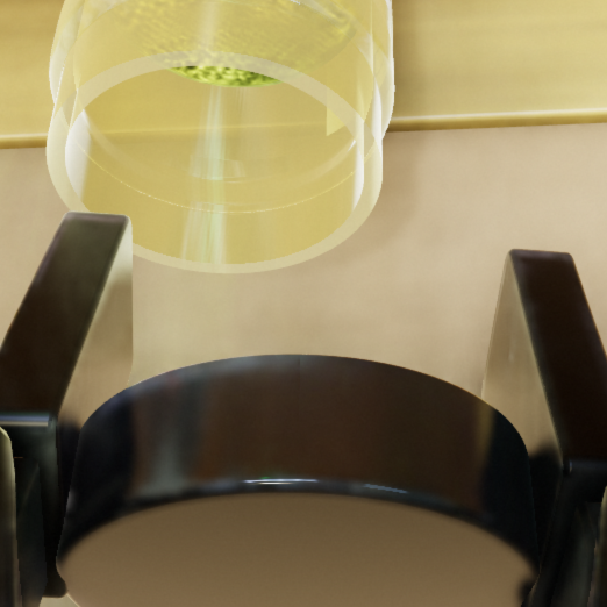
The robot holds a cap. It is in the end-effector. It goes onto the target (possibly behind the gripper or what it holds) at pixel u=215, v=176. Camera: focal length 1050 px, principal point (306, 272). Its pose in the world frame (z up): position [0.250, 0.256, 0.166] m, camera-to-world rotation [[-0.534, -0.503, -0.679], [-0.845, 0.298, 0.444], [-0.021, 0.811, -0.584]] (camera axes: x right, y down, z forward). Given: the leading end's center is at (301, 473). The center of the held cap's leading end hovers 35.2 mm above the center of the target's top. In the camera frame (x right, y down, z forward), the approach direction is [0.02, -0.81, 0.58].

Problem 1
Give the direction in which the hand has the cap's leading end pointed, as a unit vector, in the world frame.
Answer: [-0.02, 0.01, -1.00]
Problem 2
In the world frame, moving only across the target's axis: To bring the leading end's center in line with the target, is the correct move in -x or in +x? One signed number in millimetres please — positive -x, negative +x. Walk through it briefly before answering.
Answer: Move right ≈ -10.9 mm, along [-0.59, -0.80, 0.00]
Move away from the camera ≈ -2.8 mm, along [-0.80, 0.59, 0.00]
x: -10.9 × -0.59 + -2.8 × -0.8 = 8.7 mm
=> -8.7
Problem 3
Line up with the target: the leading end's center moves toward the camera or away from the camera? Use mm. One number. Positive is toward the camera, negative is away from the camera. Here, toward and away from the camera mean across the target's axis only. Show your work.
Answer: Leading end at (301, 473), target at (215, 176)
Gap along the axis ≈ 35.2 mm
Pushed straight on, it lands at (308, 198)
Its miss has a component of 15.8 px away from the camera
Scale that way ≈ 5.56 px/mm
Offset = 15.8 / 5.56 = 2.8 mm
=> 2.8
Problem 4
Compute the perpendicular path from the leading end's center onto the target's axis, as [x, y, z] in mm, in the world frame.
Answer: [8.8, 7.1, 0.0]
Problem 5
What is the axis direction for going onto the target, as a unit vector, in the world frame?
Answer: [0.00, 0.00, -1.00]
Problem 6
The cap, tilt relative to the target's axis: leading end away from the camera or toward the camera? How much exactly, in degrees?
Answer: 2 degrees away
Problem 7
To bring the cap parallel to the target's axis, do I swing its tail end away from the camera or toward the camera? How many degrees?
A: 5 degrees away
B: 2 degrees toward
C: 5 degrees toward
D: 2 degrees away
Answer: D
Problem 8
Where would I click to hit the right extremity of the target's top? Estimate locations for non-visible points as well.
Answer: (382, 186)
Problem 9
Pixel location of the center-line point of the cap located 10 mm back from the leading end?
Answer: (298, 572)
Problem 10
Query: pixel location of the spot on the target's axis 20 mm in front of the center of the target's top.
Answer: (201, 321)
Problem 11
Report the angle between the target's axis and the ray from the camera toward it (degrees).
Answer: 49
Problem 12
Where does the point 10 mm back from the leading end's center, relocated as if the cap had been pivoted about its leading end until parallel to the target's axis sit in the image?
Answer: (298, 573)
